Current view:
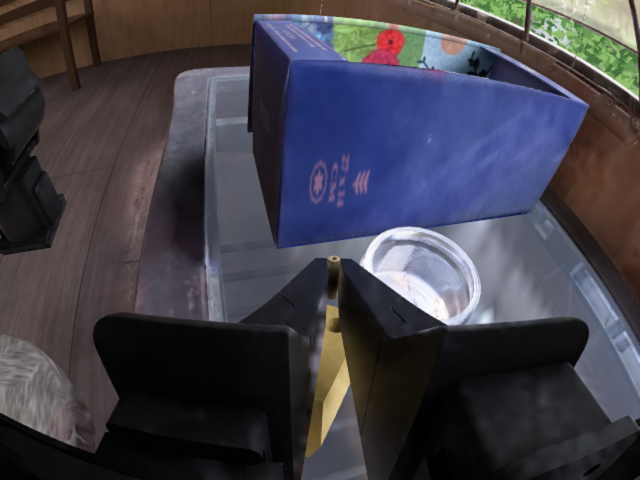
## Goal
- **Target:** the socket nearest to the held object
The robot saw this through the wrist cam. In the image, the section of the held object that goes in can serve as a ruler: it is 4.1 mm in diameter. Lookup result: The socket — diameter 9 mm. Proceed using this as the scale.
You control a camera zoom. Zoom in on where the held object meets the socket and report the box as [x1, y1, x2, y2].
[260, 230, 420, 390]
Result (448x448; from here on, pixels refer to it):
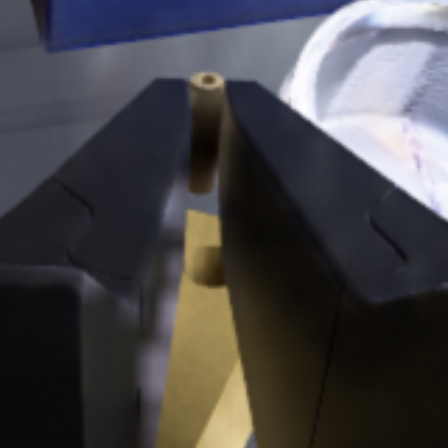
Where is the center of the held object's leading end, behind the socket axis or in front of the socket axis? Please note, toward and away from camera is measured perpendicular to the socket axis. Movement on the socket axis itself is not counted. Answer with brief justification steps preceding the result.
Leading end at [199, 186], socket at [213, 266]
Gap along the axis ≈ 18.2 mm
Pushed straight in, it lands at [194, 292]
Its miss has a component of 27.4 px toward the viewer
Scale that way ≈ 4.76 px/mm
Offset = 27.4 / 4.76 = 5.8 mm
=> In front
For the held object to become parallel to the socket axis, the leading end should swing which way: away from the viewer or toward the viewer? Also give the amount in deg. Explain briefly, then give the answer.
If it were straight, the held object would be seen about 54° from end-on
It's seen about 53° from end-on
Its tail end leans 54 - 53 = 1° toward the viewer, so its leading end points away from the viewer
=> Toward, 1 degree
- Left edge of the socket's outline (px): [181, 264]
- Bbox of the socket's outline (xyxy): [181, 245, 245, 287]
